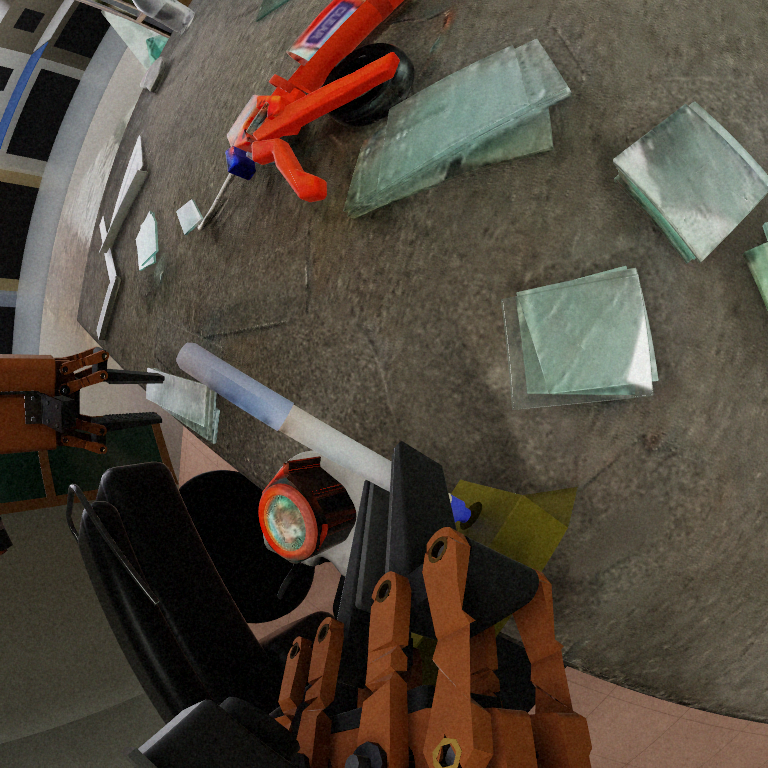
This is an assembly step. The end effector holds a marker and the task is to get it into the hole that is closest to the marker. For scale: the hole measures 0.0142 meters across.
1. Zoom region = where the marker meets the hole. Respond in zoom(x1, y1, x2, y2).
zoom(420, 450, 520, 550)
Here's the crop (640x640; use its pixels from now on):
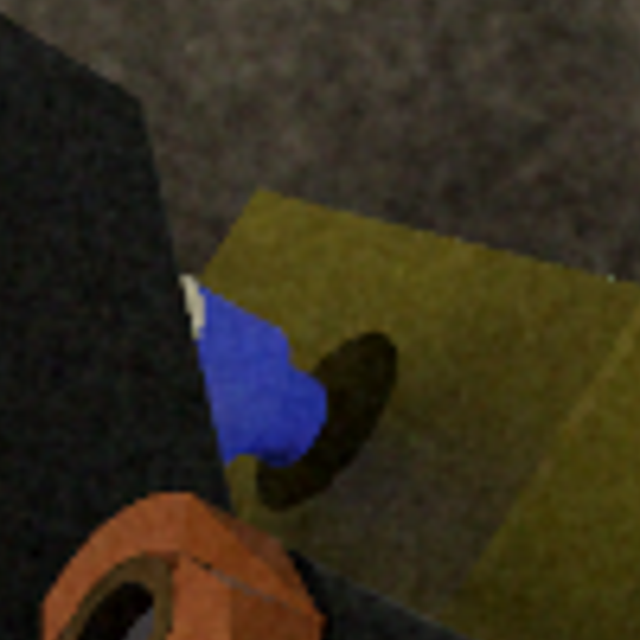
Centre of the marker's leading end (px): (293, 422)
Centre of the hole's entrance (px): (325, 420)
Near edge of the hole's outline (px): (364, 445)
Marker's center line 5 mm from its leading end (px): (239, 395)
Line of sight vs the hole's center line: 64.6°
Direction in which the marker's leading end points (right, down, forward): [0.82, 0.52, 0.25]
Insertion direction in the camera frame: [0.80, 0.60, 0.06]
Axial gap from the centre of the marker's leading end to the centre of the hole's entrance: 1.5 mm
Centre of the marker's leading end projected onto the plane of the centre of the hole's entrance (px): (309, 433)
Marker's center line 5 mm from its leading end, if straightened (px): (238, 385)
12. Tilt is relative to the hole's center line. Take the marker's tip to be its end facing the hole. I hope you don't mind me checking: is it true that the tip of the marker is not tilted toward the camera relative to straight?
Yes
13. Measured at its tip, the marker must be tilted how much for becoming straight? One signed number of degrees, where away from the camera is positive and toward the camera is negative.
-10.5°
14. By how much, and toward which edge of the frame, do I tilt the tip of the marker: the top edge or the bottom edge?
5.8° toward the bottom edge
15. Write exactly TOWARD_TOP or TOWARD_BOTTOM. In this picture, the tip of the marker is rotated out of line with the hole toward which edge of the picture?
TOWARD_TOP
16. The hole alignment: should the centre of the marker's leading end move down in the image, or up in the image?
Up
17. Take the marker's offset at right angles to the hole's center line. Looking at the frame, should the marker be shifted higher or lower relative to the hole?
Higher
